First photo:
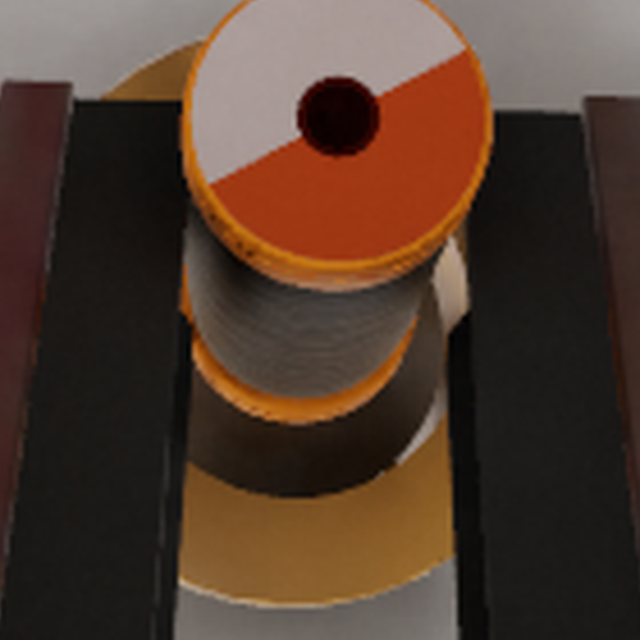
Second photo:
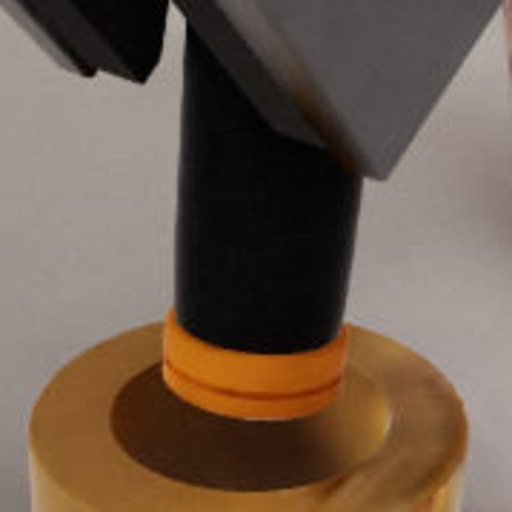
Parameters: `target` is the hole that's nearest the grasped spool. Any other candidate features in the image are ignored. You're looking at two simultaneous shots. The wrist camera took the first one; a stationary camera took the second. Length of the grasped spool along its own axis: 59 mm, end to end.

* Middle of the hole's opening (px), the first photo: (290, 312)
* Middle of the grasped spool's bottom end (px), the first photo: (297, 308)
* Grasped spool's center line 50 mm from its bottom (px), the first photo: (331, 152)
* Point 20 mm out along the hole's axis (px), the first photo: (305, 286)
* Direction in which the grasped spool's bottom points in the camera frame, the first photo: [-0.05, 0.21, 0.98]
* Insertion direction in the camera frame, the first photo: [-0.06, 0.12, 0.99]
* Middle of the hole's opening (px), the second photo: (249, 413)
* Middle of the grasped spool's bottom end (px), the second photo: (252, 381)
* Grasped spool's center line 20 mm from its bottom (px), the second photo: (270, 179)
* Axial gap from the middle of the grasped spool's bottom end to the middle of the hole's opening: 3.8 mm
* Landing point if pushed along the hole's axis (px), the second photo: (251, 414)
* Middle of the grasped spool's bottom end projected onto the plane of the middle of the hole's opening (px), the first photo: (294, 313)

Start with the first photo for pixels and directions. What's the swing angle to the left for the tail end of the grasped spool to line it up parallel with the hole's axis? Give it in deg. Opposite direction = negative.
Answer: -1

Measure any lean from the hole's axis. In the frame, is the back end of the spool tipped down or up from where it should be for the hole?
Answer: up

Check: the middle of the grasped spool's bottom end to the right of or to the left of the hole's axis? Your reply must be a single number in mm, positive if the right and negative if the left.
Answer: 0.3

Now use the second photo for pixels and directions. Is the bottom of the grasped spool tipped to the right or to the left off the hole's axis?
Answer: Left
